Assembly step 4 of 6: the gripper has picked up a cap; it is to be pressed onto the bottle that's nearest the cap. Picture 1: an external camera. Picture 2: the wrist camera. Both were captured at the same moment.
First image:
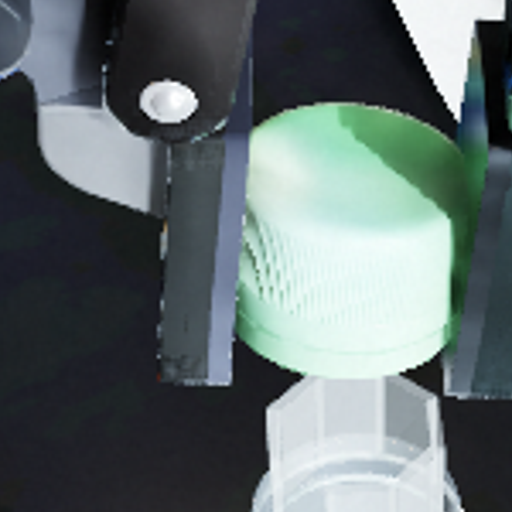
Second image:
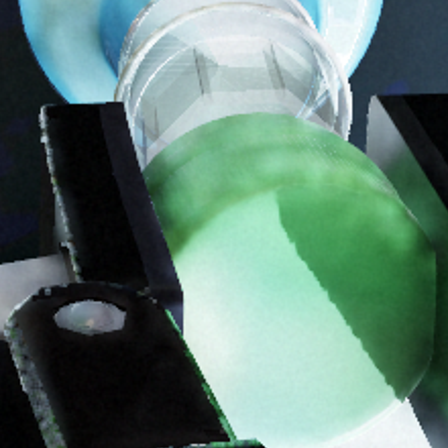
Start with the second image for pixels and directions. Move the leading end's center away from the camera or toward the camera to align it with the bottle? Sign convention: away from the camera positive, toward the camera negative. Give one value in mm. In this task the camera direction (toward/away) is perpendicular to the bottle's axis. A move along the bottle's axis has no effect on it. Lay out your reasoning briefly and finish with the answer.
The second image: leading end at (251, 244), bottle at (246, 181)
The first image: leading end at (341, 305), bottle at (355, 428)
Let g be the gap along the axis, d the offset away from the second image's camera, and s the offset to the right in the second image
s ≈ -0.8 mm
In the second image it looks 5.6 mm out along the axis: 0.4 g + 0.91 d = 5.6
In the first image it looks 13.4 mm out along the axis: 0.68 g - 0.71 d + 0.19 s = 13.4
Solving: g = 18.1 mm, d = -1.8 mm
Answer: 1.8
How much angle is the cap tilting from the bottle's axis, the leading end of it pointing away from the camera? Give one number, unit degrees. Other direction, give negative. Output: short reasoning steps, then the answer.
If it were straight, the cap would be seen about 26° from end-on
It's seen about 23° from end-on
Its back end leans 26 - 23 = 3° toward the camera, so its leading end points away from the camera
Answer: 3
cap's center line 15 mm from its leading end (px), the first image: (353, 194)
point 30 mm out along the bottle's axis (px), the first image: (352, 235)
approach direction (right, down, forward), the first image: [-0.13, 0.71, 0.69]
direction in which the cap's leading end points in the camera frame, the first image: [-0.21, 0.78, 0.60]
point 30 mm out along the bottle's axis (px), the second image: (278, 321)
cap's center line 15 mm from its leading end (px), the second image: (285, 305)
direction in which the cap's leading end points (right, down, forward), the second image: [-0.03, -0.33, 0.94]
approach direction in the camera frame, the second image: [0.06, -0.42, 0.90]
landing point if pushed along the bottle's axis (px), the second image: (234, 166)
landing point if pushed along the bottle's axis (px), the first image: (343, 418)
